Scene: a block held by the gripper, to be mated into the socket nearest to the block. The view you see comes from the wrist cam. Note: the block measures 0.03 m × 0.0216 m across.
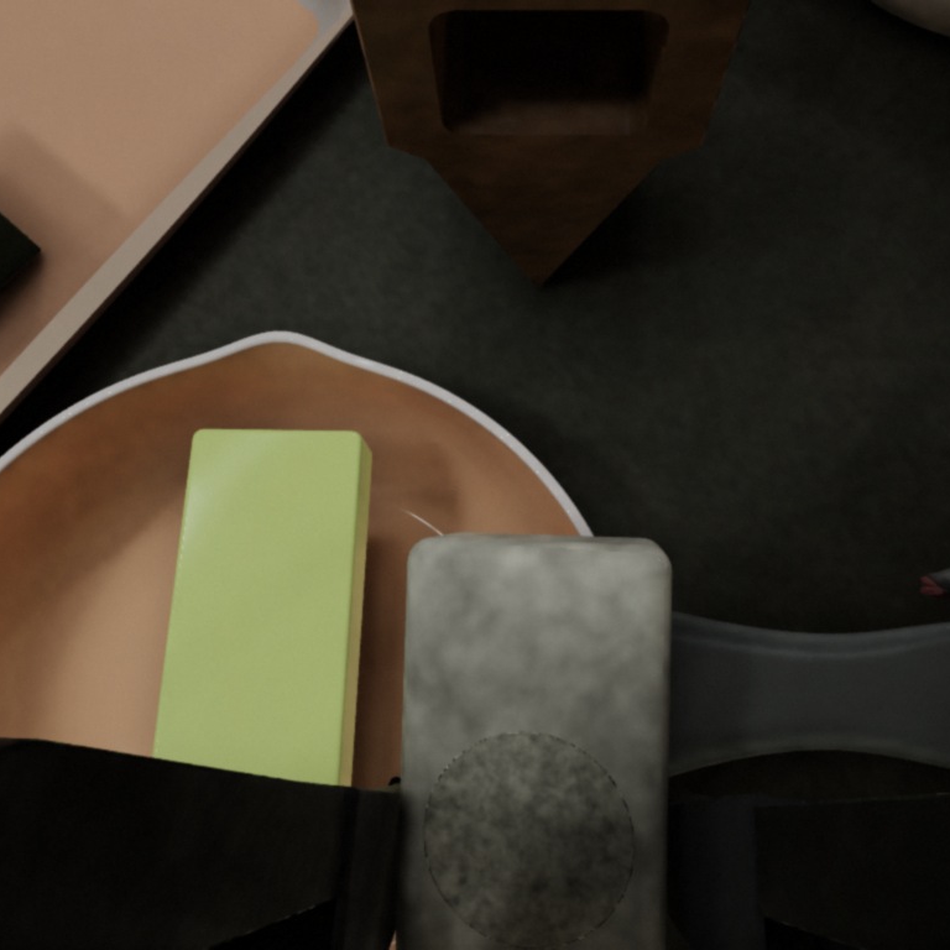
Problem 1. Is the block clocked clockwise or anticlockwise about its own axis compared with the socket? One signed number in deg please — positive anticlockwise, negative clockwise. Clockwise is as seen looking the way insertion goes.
7.6

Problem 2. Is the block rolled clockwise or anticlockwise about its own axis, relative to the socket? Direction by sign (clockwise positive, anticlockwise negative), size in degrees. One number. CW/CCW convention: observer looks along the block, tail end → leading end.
-7.6

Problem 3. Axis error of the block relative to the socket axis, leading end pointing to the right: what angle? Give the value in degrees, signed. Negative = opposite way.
1.2

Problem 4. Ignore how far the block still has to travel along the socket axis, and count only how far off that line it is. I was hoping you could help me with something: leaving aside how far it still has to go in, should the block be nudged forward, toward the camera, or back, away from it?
forward

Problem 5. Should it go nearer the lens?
Yes

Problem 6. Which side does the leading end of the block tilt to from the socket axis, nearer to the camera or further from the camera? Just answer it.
Nearer

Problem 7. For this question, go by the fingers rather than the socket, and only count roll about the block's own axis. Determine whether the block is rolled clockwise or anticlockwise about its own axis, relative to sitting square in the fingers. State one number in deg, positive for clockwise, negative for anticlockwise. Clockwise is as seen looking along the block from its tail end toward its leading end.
-7.5
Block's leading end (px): (544, 537)
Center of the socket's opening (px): (546, 79)
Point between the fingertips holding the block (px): (531, 820)
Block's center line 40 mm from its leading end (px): (536, 867)
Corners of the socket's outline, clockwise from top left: (425, 10), (674, 10), (645, 135), (443, 134)
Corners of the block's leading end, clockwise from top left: (406, 536), (448, 530), (661, 537), (670, 545)
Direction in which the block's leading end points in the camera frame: [0.03, -1.00, 0.04]
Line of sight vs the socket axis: 47.7°
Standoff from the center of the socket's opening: 63.4 mm
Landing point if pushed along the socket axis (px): (546, 103)
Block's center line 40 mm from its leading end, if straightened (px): (543, 897)
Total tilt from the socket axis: 12.4°
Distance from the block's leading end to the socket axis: 4.7 mm
